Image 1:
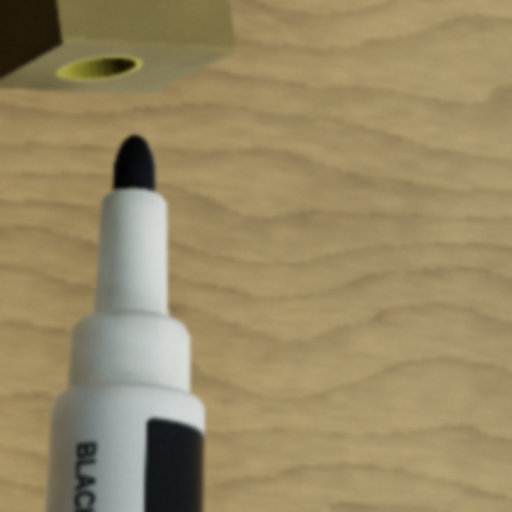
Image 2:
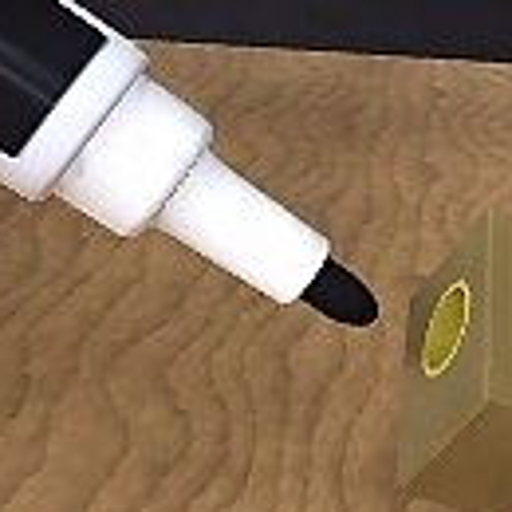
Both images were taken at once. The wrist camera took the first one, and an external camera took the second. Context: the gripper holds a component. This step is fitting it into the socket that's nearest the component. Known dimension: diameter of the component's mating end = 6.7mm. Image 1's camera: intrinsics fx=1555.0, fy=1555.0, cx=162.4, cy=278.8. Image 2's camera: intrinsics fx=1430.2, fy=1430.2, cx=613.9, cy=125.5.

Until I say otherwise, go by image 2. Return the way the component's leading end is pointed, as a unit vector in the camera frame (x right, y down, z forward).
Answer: [0.77, 0.58, 0.27]
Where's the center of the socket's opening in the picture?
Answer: (445, 328)
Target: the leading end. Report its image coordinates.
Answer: (375, 319)
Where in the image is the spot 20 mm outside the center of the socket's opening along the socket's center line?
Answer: (232, 255)
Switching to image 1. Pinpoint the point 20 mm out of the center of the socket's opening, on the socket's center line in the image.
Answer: (124, 263)
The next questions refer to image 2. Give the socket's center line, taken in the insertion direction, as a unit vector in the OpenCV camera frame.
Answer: [0.84, 0.36, 0.40]
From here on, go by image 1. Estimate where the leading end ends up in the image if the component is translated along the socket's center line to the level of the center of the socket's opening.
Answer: (126, 66)
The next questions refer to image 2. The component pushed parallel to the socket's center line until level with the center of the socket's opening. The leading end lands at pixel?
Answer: (450, 344)
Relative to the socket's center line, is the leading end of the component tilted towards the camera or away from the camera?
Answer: towards
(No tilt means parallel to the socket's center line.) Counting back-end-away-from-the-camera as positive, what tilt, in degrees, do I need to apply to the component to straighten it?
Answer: -5 degrees
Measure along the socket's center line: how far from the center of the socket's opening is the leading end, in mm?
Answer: 7.2 mm
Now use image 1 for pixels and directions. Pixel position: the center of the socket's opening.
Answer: (99, 68)
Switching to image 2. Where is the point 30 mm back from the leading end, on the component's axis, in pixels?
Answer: (69, 112)
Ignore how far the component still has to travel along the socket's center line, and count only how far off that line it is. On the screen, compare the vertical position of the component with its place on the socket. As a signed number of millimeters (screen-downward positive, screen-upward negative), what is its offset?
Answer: +1.2 mm
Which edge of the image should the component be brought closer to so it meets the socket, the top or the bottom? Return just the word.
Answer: top
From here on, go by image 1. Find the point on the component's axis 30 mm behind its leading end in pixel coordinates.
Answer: (126, 426)
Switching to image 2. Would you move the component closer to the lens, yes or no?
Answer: No
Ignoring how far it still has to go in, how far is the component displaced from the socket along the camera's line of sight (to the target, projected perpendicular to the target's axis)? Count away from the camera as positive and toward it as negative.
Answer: -2.5 mm
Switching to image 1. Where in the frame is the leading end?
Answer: (135, 136)
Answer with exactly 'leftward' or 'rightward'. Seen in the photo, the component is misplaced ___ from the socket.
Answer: rightward
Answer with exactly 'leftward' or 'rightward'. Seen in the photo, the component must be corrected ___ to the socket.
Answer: leftward
